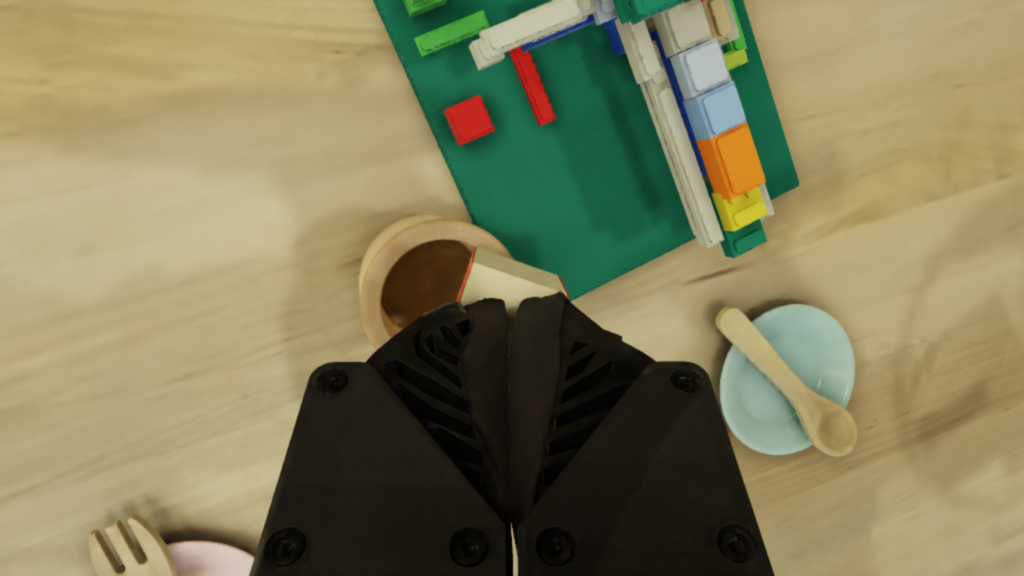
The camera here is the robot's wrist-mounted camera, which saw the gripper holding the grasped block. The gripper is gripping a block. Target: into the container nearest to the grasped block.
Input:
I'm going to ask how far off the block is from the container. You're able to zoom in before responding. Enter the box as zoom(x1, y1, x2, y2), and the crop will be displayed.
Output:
zoom(280, 120, 650, 490)
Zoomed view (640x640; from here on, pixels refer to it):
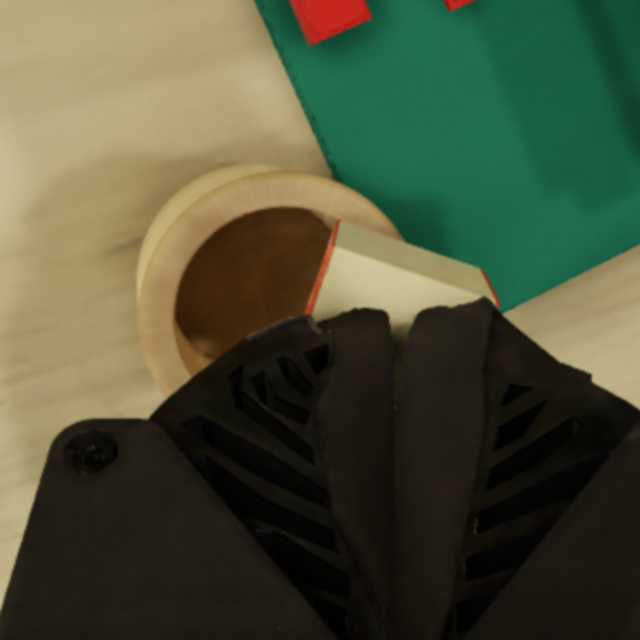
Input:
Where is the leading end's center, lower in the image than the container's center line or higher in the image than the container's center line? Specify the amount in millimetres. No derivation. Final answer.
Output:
higher, 2 mm
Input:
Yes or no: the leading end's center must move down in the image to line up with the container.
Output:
yes
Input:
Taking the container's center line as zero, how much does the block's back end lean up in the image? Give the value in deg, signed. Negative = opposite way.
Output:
-4
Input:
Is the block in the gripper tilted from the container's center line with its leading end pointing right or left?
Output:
right
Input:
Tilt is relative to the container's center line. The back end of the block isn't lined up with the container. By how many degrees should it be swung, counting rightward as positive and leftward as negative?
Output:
+13°
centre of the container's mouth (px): (285, 315)
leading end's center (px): (386, 313)
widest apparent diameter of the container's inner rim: 218 px
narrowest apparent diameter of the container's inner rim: 211 px
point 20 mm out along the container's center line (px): (300, 333)
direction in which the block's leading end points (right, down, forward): [-0.02, -0.21, 0.98]
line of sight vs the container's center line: 12°
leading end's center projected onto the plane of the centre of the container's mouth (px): (371, 302)
